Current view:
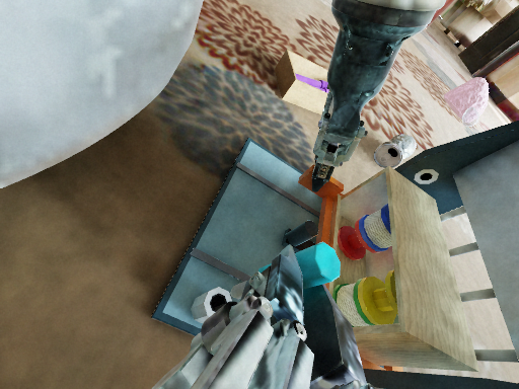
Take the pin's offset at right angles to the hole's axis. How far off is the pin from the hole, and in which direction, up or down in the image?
2.3 mm up

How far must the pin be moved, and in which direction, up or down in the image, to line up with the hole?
2.3 mm down

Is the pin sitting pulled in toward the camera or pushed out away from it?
Pushed out away from the camera, 3.1 mm.

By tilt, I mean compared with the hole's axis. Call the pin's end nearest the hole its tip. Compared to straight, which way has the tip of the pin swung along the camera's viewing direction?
Toward the camera
